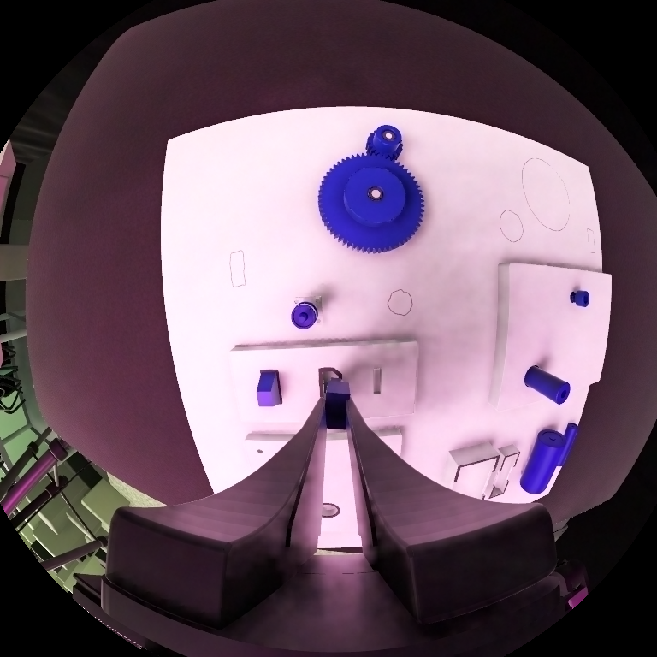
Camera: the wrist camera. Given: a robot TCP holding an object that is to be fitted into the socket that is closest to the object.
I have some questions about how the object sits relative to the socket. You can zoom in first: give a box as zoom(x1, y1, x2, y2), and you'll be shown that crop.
zoom(300, 330, 400, 430)
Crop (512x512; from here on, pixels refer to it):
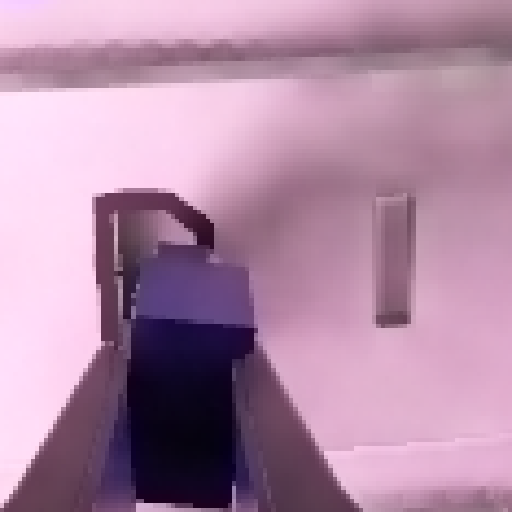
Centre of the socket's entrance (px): [157, 281]
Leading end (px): [184, 310]
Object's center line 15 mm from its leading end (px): [183, 366]
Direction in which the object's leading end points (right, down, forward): [0.03, -0.17, 0.98]
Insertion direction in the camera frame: [0.01, -0.18, 0.98]
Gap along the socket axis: 4 mm
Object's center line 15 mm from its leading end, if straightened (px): [186, 368]
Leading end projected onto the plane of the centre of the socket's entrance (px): [183, 297]
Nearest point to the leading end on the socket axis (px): [157, 293]
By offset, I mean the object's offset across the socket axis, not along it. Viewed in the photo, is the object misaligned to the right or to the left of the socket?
Right
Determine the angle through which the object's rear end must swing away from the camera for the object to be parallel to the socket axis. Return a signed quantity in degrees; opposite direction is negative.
1
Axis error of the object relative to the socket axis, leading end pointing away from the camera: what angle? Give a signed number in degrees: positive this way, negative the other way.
1
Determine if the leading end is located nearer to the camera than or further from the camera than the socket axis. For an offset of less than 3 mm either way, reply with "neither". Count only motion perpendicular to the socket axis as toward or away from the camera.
neither
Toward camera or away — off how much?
2 mm away from the camera.
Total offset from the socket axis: 4 mm
